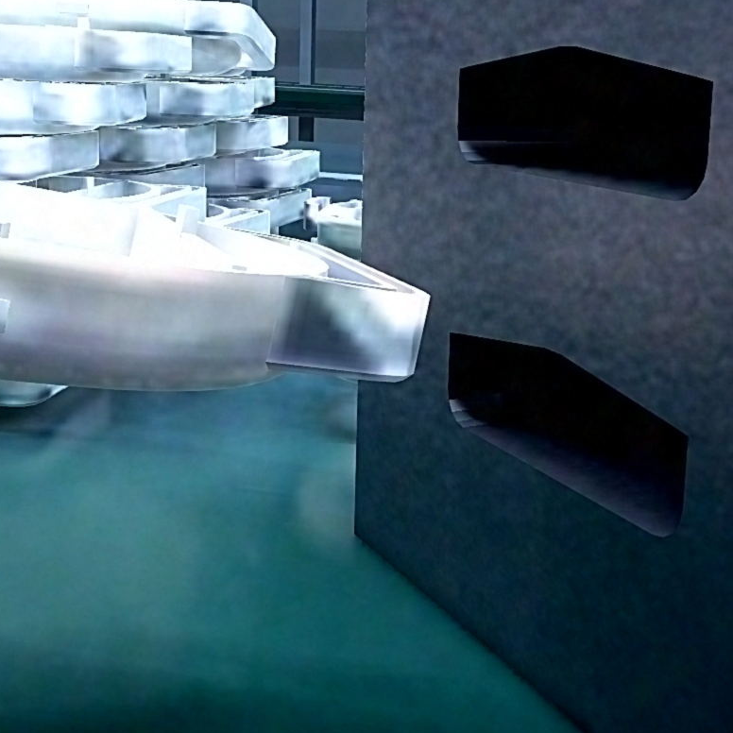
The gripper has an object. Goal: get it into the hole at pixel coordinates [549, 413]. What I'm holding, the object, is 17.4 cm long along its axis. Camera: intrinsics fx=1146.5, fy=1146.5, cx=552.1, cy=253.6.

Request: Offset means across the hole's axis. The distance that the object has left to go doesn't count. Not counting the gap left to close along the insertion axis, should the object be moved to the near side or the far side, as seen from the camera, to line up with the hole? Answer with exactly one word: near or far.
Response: near
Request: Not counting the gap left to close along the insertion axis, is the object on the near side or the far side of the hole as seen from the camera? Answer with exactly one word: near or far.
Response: far
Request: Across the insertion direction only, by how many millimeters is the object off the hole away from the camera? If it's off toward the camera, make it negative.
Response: +1.0 mm
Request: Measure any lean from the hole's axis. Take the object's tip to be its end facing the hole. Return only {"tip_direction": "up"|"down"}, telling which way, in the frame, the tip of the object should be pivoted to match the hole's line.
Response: {"tip_direction": "up"}
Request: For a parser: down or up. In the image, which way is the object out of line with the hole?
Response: up
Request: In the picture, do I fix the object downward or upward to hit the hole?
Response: Fix it downward in the picture.
